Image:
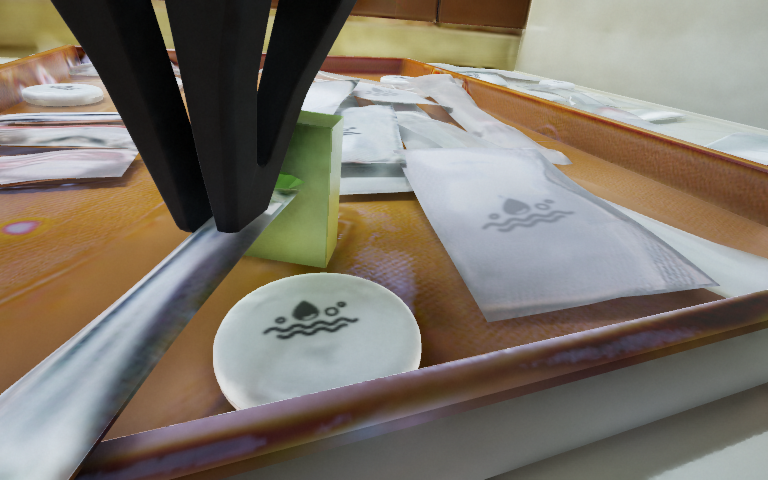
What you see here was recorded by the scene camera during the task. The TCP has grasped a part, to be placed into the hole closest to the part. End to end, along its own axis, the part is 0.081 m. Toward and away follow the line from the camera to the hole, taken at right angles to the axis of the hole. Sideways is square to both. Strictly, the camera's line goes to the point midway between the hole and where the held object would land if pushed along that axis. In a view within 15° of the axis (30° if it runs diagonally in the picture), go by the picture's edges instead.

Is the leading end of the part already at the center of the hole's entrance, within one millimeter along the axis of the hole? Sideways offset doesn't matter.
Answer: Yes
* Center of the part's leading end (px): (270, 187)
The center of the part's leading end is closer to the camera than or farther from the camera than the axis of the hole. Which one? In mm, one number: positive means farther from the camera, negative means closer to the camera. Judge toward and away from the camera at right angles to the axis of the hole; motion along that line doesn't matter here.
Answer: 1.7
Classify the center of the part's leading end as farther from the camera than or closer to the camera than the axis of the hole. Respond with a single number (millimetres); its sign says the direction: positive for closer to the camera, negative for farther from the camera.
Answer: -1.7
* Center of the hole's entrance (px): (271, 179)
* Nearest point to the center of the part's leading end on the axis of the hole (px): (271, 179)
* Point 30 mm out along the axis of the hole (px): (218, 230)
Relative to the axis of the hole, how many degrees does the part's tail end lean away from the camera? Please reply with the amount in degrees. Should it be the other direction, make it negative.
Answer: 0
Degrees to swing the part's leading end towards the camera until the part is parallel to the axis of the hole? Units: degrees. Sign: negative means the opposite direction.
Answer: 0
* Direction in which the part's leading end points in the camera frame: [0.12, -0.48, 0.87]
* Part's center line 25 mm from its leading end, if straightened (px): (228, 229)
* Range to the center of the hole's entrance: 11.4 cm
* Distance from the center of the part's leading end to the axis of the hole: 2.1 mm
